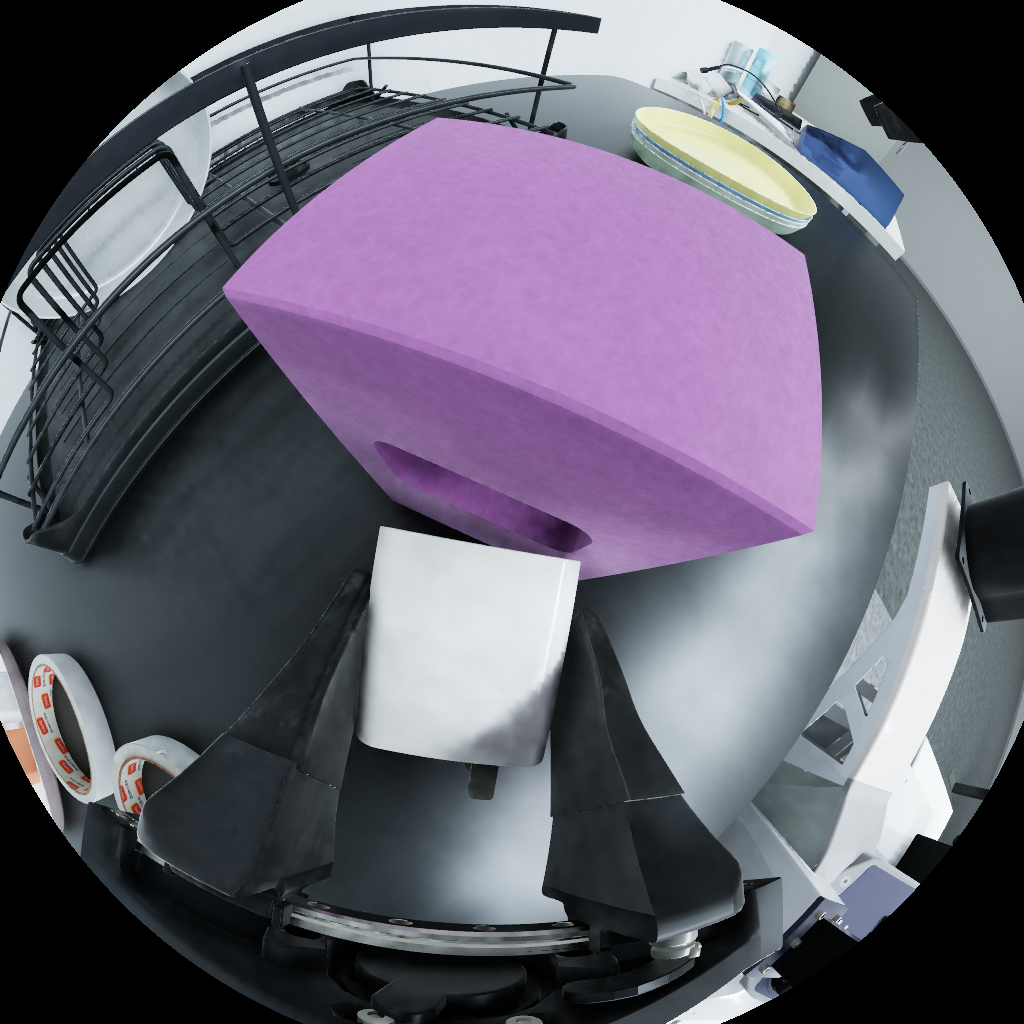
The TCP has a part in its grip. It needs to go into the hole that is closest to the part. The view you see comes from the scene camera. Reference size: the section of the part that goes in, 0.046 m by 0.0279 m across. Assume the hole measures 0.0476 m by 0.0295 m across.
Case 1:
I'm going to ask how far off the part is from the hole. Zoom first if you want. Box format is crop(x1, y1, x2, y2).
crop(180, 340, 690, 850)
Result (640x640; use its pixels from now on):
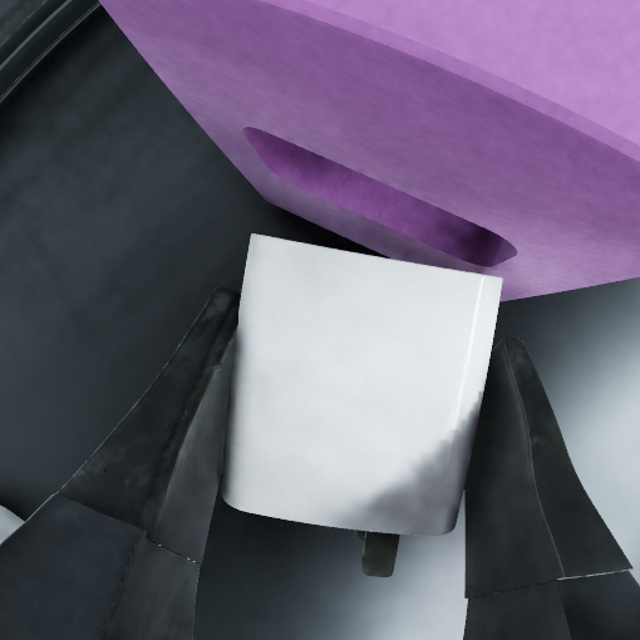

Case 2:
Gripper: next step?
Swing the part's rear end 15° to the left and 6° nearer to the camera, pivoting on its leading end. Turn it 5° anticlockwise, as seen from its rear end. Shift the part 4.0 mm to the left and 11.5 mm nearer to the camera. Then slide it straight in.

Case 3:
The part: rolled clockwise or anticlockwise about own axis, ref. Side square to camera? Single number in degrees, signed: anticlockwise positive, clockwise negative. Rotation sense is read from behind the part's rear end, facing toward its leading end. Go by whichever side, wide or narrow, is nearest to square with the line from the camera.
-3
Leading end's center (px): (376, 256)
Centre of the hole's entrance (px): (376, 204)
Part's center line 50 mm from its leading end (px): (337, 495)
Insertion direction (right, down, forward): [0.40, -0.89, 0.23]
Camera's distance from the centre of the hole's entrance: 8.1 cm
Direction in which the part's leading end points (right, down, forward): [0.17, -0.98, 0.11]
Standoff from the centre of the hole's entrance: 6.7 mm
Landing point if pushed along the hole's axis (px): (390, 225)
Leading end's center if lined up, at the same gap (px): (359, 240)
